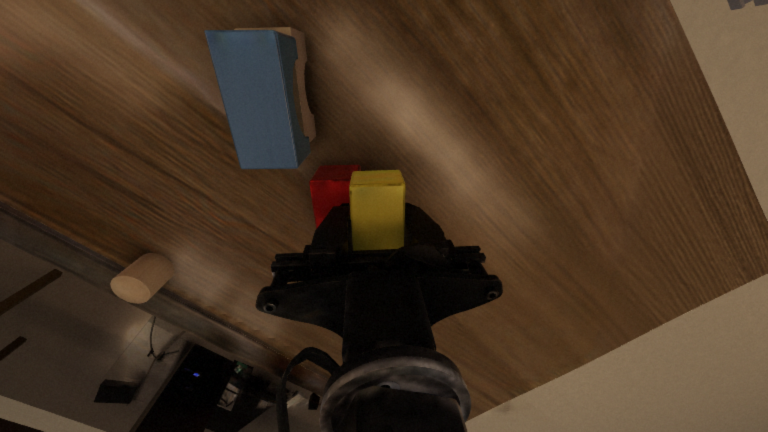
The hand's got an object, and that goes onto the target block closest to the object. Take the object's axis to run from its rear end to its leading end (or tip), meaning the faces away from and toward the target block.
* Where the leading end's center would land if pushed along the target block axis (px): (376, 210)

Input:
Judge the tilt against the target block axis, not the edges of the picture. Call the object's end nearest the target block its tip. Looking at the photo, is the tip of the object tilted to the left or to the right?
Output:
To the left.
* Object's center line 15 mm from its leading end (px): (377, 226)
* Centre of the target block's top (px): (337, 222)

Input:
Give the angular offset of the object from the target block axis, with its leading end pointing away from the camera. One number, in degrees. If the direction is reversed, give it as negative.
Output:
5

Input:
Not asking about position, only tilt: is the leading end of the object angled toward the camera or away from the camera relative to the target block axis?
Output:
Away
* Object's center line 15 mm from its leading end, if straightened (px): (376, 228)
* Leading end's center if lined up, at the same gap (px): (335, 227)

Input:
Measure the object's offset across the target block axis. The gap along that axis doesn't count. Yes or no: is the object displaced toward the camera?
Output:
Yes

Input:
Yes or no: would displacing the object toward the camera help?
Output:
No
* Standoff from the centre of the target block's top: 7.4 mm
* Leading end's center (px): (376, 216)
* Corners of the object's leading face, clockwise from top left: (351, 170), (400, 169), (398, 256), (355, 257)
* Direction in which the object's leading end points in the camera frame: [-0.07, -0.39, 0.92]
